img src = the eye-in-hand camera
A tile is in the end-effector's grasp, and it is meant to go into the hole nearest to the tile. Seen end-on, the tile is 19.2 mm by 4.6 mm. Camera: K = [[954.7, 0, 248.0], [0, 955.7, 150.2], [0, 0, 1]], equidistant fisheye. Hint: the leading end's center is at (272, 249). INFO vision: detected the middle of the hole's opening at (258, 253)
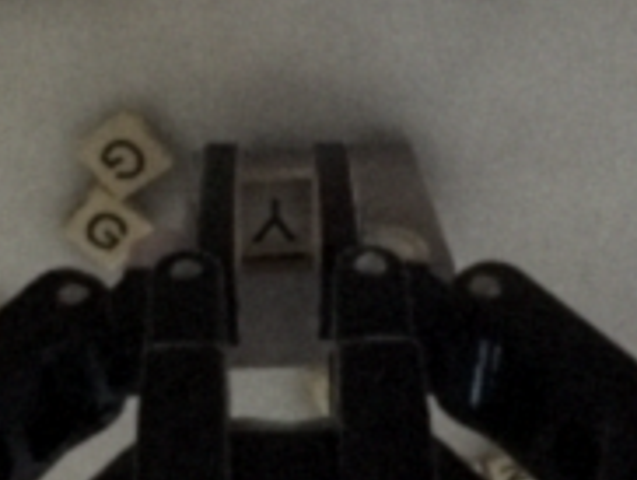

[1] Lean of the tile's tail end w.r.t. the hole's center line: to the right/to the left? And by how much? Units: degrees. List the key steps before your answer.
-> Leading end at (272, 249)
10 mm back along its center line: (272, 212)
If it were straight, that would be at (270, 209)
The difference has a component of 1.7 px to the right
At about 4.75 px/mm, that's 1.7 / 4.75 = 0.4 mm
Its tail end leans asin(0.4 / 10) = 2° that way, so its leading end points to the left
So: Right, 2°
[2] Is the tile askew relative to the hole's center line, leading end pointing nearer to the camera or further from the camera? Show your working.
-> If it were straight, the tile would be seen about 60° from end-on
It's seen about 53° from end-on
Its tail end leans 60 - 53 = 7° nearer to the camera, so its leading end points further from the camera
So: Further
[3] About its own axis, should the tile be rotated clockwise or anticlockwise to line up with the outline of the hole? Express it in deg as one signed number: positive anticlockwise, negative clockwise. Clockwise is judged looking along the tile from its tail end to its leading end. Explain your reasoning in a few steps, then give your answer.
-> Across its leading end, its midline runs from (228, 253) to (316, 246)
Matched to the hole, that would run from (227, 250) to (316, 249)
So it's rolled about 6° anticlockwise
So: -6
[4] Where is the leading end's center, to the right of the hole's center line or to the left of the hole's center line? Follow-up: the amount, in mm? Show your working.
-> Leading end at (272, 249), hole at (258, 253)
Gap along the axis ≈ 1.1 mm
Pushed straight in, it lands at (272, 254)
Its miss has a component of 14.2 px to the right
Scale that way ≈ 4.62 px/mm
Offset = 14.2 / 4.62 = 3.1 mm
So: Right, 3.1 mm
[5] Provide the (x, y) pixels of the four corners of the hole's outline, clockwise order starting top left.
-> (211, 249), (304, 244), (306, 258), (210, 263)
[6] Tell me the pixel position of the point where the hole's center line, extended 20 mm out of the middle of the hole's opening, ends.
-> (253, 170)
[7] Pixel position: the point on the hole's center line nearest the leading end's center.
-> (258, 249)
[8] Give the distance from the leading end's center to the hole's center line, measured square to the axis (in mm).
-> 3.1 mm
